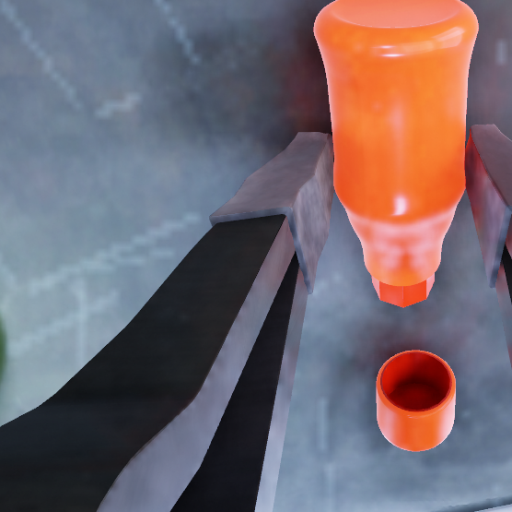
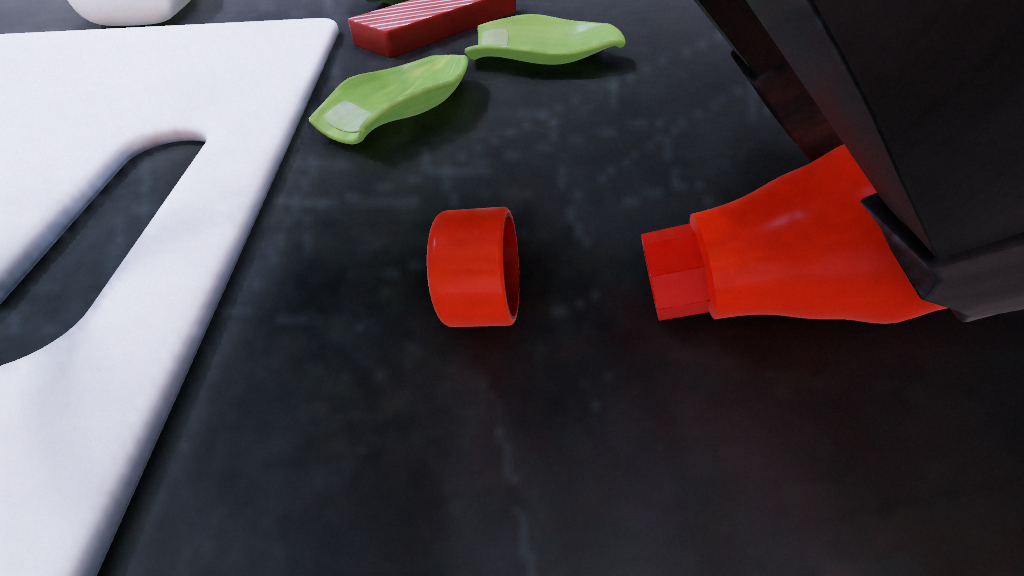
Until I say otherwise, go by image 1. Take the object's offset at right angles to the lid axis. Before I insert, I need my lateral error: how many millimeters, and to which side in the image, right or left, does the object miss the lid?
4 mm, left

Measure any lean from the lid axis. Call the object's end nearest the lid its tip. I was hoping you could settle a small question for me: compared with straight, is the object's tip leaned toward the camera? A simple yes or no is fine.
No

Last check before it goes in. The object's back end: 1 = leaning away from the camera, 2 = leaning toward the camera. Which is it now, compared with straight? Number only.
2

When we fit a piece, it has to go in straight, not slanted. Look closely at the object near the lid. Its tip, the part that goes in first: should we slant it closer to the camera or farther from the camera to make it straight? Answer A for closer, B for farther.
A

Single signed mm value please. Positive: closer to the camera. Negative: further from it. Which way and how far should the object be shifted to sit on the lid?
7
